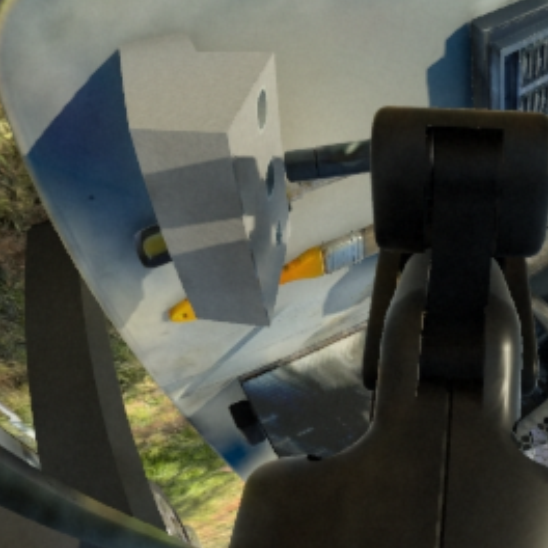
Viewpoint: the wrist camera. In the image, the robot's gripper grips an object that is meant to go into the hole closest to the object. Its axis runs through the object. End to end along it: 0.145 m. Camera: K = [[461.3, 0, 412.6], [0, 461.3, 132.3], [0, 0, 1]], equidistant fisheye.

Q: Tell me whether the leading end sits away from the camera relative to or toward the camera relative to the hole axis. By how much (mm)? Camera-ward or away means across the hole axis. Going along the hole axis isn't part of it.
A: Unclear from this view: probably between 4 mm toward and 10 mm away. I'd look again from closer, or from another side.
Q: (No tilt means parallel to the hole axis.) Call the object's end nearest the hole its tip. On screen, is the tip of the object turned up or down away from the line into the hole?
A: down
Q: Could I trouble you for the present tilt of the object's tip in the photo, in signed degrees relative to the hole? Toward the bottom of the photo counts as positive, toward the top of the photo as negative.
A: +10°
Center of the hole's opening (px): (270, 178)
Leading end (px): (285, 167)
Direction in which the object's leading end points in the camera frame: [-0.98, 0.13, -0.17]
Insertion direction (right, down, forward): [-1.00, -0.04, -0.07]
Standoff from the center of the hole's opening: 6 mm
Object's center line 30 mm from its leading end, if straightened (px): (368, 170)
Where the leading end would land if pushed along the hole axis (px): (269, 166)
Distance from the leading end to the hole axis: 5 mm
